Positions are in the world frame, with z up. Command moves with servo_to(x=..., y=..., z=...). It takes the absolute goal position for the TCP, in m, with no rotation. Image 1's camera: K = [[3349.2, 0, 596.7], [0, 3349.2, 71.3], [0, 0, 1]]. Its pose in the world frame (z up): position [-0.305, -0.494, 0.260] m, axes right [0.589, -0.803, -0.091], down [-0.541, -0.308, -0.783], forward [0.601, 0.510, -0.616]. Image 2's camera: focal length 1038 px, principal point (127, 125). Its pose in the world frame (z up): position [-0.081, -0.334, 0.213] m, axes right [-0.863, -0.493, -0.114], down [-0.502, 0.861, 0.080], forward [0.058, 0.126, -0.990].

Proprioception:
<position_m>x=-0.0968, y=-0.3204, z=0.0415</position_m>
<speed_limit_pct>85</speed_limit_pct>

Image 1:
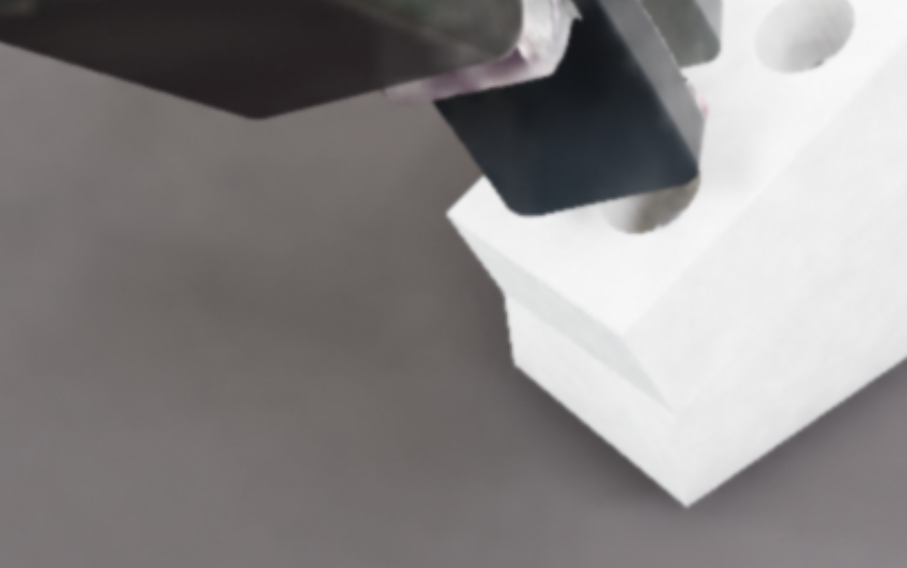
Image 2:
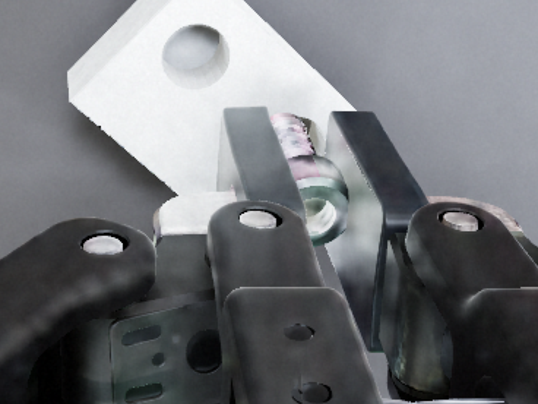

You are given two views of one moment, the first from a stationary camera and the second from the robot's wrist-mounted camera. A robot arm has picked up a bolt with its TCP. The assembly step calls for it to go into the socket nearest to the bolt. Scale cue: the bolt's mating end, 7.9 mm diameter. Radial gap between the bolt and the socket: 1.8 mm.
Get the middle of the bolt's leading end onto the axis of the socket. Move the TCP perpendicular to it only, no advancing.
servo_to(x=-0.1019, y=-0.3179, z=0.0394)
